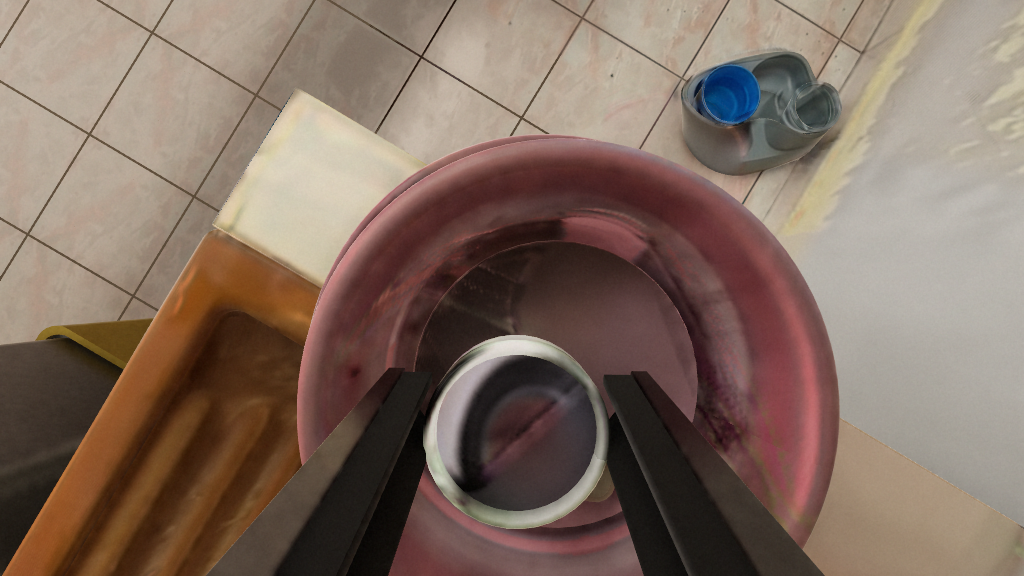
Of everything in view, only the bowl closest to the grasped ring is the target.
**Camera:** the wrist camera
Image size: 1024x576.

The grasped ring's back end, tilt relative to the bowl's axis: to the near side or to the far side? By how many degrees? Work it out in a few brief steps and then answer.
If it were straight, the grasped ring would be seen about 18° from end-on
It's seen about 19° from end-on
Its back end leans 19 - 18 = 1° to the far side, so its leading end points to the near side
So: 1 deg to the far side

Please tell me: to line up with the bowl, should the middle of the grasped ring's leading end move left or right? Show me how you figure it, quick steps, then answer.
Leading end at [516, 415], bowl at [571, 405]
Gap along the axis ≈ 1.7 mm
Pushed straight in, it lands at [515, 413]
Its miss has a component of 55.5 px left
Scale that way ≈ 3.34 px/mm
Offset = 55.5 / 3.34 = 16.6 mm
So: right

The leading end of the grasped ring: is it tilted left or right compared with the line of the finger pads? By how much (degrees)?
0 deg
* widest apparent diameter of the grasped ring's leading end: 163 px
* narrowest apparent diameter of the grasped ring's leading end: 161 px
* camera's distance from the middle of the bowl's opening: 12.6 cm
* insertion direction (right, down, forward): [-0.02, 0.00, 1.00]
